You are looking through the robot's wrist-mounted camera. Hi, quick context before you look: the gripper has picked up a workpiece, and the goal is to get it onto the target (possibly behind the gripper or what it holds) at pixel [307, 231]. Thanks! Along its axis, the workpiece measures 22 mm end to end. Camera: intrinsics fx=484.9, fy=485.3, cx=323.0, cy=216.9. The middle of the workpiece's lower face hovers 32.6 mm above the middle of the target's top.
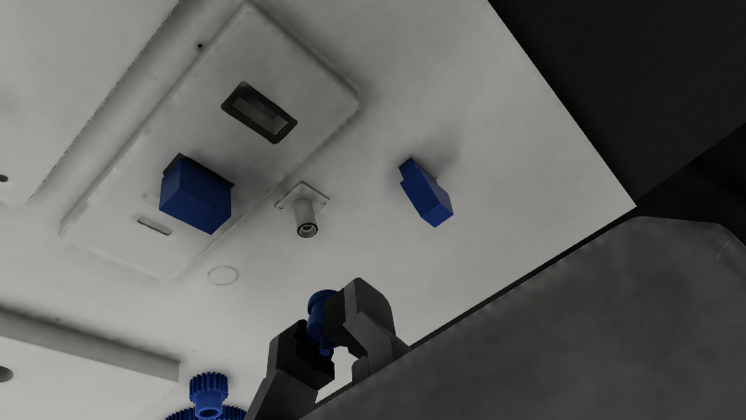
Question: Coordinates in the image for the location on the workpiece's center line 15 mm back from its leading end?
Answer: [327, 335]
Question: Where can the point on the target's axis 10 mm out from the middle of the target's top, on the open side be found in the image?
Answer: [311, 249]
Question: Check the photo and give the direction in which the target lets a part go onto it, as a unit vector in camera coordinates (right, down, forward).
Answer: [-0.17, -0.69, 0.70]
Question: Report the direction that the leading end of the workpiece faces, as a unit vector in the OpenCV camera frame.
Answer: [0.04, -0.53, 0.85]
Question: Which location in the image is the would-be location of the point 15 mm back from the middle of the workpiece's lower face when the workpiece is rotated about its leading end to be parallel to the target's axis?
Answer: [336, 340]
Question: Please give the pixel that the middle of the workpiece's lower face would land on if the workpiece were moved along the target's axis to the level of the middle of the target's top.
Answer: [314, 238]
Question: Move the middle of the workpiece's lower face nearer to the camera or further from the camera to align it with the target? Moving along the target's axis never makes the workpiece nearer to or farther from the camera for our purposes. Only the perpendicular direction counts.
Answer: nearer
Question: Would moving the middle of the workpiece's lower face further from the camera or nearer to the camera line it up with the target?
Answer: nearer
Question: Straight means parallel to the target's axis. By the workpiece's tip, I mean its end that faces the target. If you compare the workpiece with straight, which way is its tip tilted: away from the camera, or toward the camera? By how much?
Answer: Away from the camera, 14 degrees
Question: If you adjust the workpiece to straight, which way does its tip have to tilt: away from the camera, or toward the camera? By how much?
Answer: Toward the camera, 14 degrees
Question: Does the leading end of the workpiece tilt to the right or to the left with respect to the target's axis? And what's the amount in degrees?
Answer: 10° right
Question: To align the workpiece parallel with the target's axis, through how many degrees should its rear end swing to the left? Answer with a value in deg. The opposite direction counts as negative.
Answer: -10
